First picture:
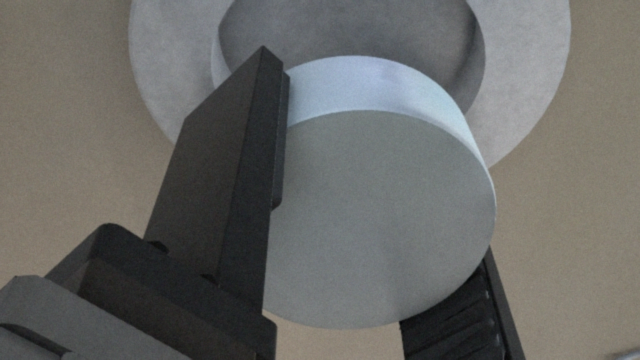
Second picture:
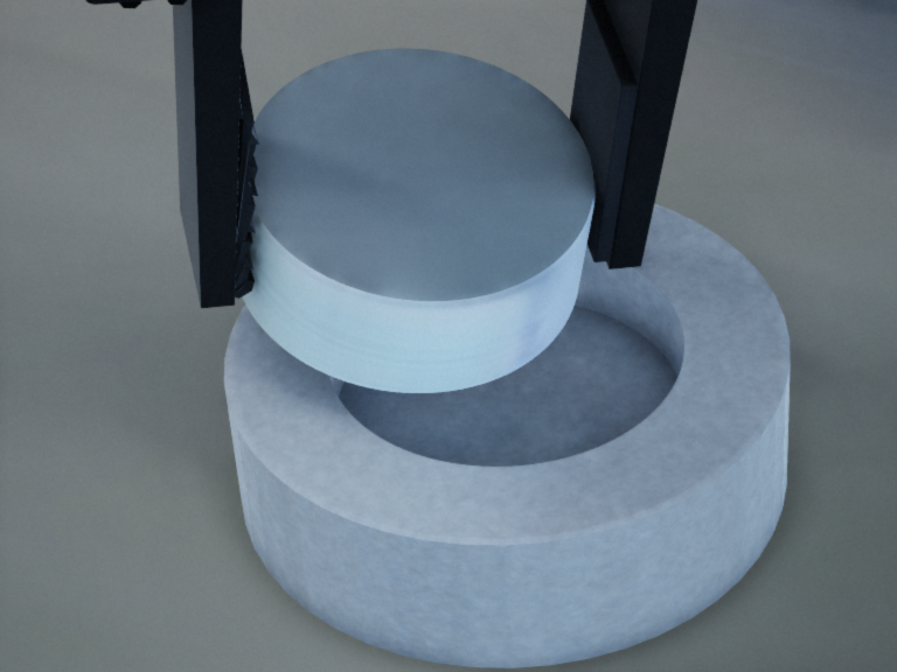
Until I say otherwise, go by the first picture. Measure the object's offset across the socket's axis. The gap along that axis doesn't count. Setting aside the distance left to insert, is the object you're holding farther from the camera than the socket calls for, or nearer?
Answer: Farther
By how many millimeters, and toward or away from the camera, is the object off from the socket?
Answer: 22.2 mm away from the camera.
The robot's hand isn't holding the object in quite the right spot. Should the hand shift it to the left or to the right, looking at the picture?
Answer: It should shift it to the right.
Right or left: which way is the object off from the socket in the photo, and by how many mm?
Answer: Left, 1.0 mm
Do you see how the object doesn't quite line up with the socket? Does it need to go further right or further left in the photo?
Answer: It needs to go further right.
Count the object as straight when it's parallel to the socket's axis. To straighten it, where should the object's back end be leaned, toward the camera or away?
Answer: It should be leaned away from the camera.
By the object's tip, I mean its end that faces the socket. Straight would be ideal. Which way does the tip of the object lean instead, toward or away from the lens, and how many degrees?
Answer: Away from the lens, 12°
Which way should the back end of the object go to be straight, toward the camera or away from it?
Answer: Away from the camera, by 12°.
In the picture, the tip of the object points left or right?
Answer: left
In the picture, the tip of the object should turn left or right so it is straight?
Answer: right
